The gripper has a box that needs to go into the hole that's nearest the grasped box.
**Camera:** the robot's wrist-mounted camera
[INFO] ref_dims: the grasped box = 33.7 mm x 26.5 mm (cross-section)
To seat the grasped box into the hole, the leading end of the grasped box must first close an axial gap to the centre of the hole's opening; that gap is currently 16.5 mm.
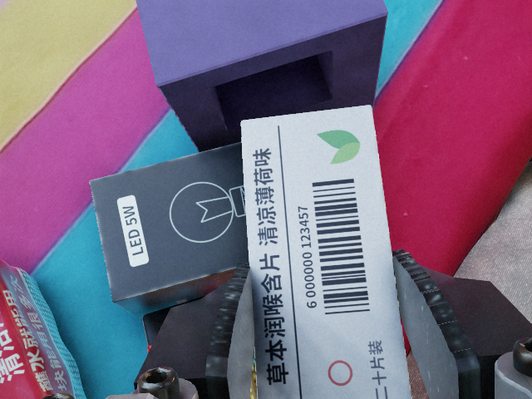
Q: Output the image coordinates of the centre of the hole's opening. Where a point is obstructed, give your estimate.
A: (275, 94)
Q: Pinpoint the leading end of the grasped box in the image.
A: (307, 131)
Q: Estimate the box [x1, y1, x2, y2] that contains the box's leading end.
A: [239, 103, 371, 155]
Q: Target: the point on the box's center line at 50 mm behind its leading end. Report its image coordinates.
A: (326, 316)
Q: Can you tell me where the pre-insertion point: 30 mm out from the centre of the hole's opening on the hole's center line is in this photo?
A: (304, 186)
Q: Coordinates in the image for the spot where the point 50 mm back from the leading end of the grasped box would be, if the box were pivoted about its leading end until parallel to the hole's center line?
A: (366, 308)
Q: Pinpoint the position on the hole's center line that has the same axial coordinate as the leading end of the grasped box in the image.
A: (290, 143)
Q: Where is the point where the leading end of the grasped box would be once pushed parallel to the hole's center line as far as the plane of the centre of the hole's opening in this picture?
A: (290, 81)
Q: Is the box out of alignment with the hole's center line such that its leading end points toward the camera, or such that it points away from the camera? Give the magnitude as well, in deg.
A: 0°
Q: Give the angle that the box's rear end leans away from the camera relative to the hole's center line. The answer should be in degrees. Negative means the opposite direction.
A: 0
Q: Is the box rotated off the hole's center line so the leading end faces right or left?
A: Right
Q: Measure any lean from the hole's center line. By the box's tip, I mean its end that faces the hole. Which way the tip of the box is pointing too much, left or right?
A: It points too much to the right.
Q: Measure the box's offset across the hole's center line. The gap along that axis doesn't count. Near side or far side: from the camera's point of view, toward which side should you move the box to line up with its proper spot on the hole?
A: Far side
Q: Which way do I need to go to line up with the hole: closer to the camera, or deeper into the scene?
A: Deeper into the scene.
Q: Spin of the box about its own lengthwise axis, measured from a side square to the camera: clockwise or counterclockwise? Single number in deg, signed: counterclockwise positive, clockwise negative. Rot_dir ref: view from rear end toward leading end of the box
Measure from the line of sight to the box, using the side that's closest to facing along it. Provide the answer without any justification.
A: +1
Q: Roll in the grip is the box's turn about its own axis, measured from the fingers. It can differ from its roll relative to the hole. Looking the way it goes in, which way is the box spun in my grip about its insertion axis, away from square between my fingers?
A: Counterclockwise
